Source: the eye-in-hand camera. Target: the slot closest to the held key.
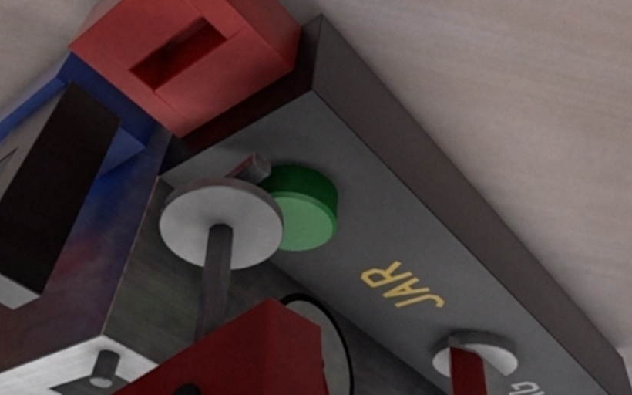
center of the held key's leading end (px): (227, 181)
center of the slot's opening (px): (175, 55)
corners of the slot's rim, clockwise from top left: (129, 70), (202, 16), (225, 39), (152, 90)
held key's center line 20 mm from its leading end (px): (219, 250)
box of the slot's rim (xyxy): [129, 16, 225, 90]
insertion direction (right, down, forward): [0.12, -0.71, 0.69]
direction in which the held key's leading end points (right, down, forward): [0.01, -0.65, 0.76]
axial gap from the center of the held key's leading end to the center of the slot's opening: 26.4 mm
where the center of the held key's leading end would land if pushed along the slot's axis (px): (246, 104)
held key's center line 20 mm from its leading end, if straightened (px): (209, 254)
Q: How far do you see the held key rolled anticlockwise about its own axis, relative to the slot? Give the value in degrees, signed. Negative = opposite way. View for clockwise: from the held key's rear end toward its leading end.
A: 5.7
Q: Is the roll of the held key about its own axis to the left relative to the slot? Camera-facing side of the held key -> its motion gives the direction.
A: yes
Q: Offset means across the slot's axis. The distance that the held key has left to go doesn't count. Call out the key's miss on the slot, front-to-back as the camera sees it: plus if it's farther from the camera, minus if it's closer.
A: +8.1 mm
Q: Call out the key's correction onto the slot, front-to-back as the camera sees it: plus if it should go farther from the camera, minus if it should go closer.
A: -8.1 mm
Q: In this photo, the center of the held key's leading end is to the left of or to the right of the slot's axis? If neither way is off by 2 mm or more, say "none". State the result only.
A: right
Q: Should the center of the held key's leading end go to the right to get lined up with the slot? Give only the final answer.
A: no
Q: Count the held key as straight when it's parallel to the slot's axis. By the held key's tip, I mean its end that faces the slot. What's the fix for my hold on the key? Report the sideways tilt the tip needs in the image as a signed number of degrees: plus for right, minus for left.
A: 4.5°
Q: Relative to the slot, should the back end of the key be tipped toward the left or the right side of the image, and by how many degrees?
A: Toward the left side, 4.5 degrees
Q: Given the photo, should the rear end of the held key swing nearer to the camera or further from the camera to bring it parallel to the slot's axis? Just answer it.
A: further
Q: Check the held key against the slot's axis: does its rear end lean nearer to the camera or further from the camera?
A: nearer
